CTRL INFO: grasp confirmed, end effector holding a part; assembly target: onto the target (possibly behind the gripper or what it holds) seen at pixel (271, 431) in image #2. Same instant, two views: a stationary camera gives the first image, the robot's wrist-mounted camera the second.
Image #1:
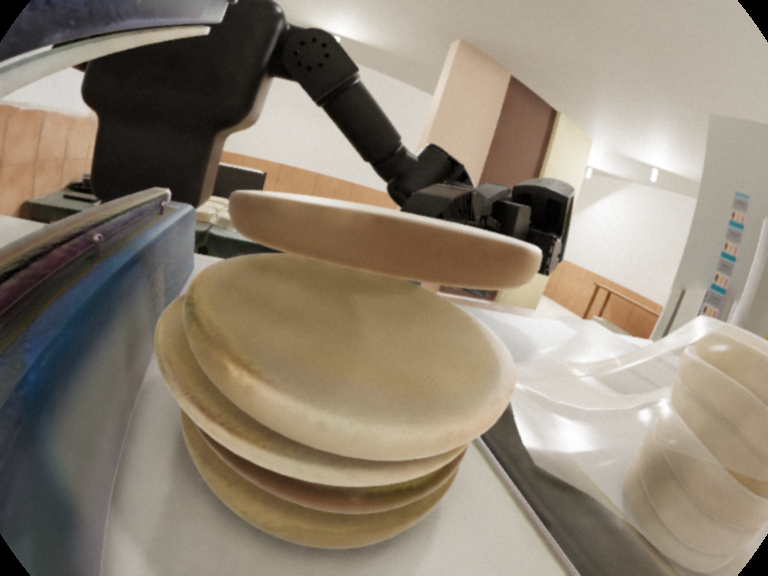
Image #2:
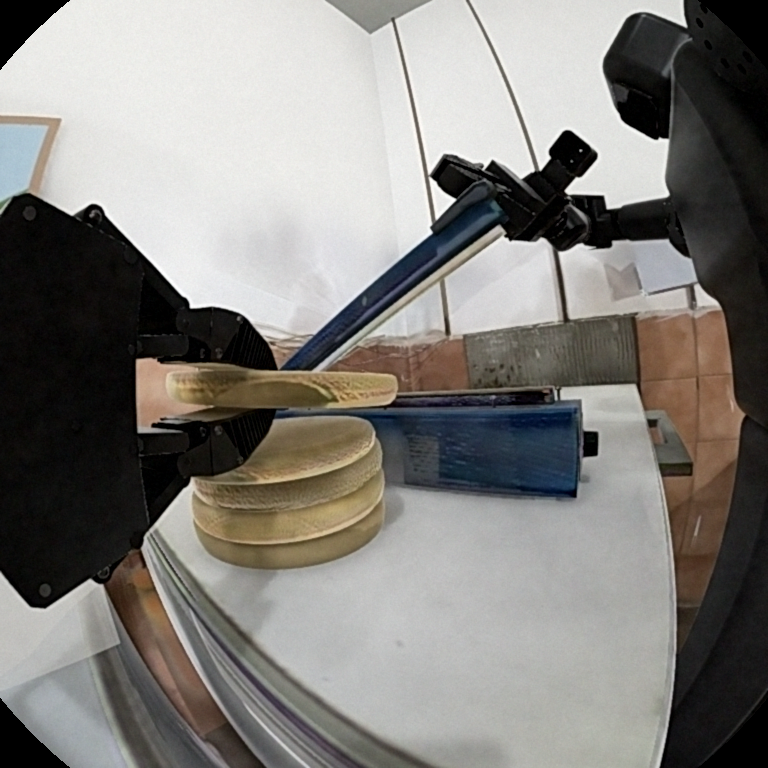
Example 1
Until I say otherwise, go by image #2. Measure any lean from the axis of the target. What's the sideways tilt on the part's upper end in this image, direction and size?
Right, 7°

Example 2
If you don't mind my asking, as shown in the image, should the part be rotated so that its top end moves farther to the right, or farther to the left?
Its top end should move 7° farther to the left.

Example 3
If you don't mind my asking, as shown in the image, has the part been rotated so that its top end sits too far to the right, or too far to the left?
Its top end sits 7° too far to the right.

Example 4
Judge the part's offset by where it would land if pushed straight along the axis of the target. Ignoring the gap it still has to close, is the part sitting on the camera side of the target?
Yes

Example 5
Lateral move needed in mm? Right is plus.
-7.6 mm
